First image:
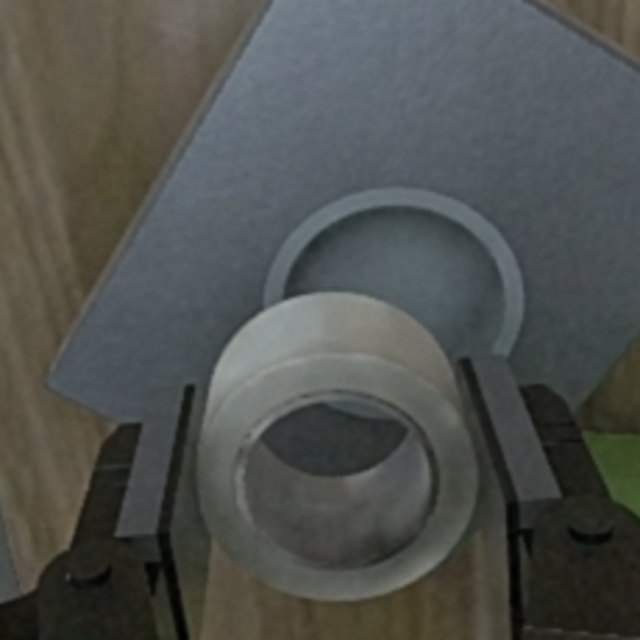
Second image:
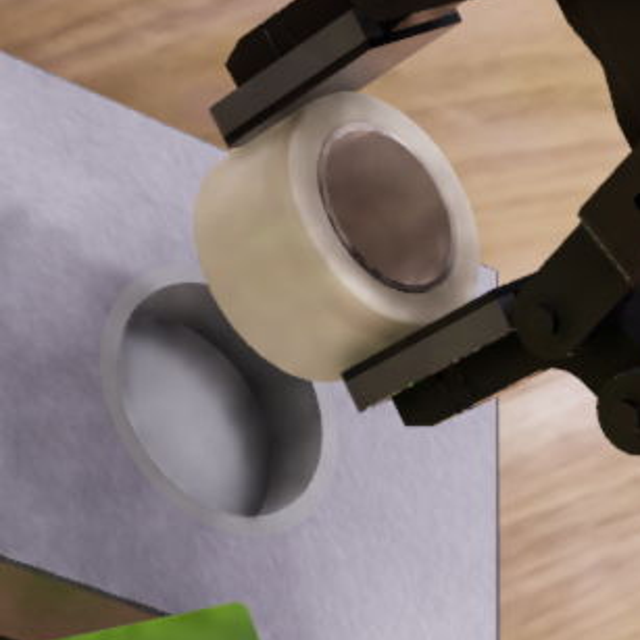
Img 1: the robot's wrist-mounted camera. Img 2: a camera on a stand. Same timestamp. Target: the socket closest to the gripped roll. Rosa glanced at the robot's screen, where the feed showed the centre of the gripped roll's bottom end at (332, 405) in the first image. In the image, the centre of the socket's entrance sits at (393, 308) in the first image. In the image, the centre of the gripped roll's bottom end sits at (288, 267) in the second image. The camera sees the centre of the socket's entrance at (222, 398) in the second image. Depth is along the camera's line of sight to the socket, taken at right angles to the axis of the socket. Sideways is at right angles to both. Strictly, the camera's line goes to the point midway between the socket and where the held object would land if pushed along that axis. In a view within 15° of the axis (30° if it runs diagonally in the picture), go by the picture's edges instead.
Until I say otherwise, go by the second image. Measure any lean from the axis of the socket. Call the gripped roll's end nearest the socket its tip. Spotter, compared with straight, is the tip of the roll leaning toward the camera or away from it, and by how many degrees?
Toward the camera, 4°
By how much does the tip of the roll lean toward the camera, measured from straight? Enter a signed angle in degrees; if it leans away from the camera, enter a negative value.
4°
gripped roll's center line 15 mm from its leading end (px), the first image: (335, 454)
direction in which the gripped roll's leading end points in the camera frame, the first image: [0.02, -0.31, 0.95]
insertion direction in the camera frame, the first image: [0.03, -0.39, 0.92]
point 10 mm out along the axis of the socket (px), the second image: (259, 374)
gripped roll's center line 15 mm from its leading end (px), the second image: (353, 228)
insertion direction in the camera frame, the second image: [-0.66, 0.39, 0.64]
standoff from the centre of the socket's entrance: 28.0 mm
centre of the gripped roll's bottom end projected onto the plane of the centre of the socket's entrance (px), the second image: (182, 336)
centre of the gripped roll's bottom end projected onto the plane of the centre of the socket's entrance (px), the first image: (330, 322)
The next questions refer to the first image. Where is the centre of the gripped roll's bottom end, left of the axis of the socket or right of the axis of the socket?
left
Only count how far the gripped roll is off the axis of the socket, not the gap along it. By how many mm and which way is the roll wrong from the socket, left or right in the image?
11.7 mm left
